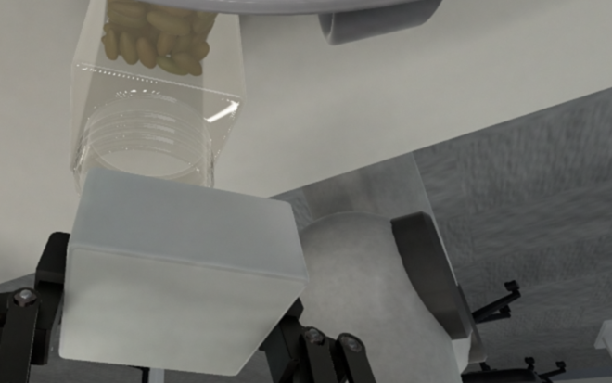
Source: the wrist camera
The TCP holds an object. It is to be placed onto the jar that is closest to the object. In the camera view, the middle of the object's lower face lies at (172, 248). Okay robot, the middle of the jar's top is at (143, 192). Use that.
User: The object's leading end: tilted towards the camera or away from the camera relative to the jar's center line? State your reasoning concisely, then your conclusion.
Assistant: Leading end at (172, 248)
20 mm back along its center line: (170, 305)
If it were straight, that would be at (169, 311)
The difference has a component of 4.7 px towards the camera
At about 1.25 px/mm, that's 4.7 / 1.25 = 3.8 mm
Its back end leans asin(3.8 / 20) = 11° that way, so its leading end points away from the camera
=> Away
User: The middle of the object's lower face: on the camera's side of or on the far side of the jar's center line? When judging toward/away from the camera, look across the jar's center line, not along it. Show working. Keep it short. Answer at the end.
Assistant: Leading end at (172, 248), jar at (143, 192)
Gap along the axis ≈ 18.8 mm
Pushed straight on, it lands at (174, 199)
Its miss has a component of 4.6 px away from the camera
Scale that way ≈ 1.68 px/mm
Offset = 4.6 / 1.68 = 2.7 mm
=> Far side
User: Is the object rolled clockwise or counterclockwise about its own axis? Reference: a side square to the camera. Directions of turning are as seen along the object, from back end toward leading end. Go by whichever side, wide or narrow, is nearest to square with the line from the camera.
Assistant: Clockwise
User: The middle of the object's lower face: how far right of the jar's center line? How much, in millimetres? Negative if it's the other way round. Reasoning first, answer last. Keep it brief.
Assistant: Leading end at (172, 248), jar at (143, 192)
Gap along the axis ≈ 18.8 mm
Pushed straight on, it lands at (174, 199)
Its miss has a component of 31.8 px right
Scale that way ≈ 2.98 px/mm
Offset = 31.8 / 2.98 = 10.7 mm
=> 10.7
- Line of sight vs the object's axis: 52°
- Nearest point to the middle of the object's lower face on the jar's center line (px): (138, 242)
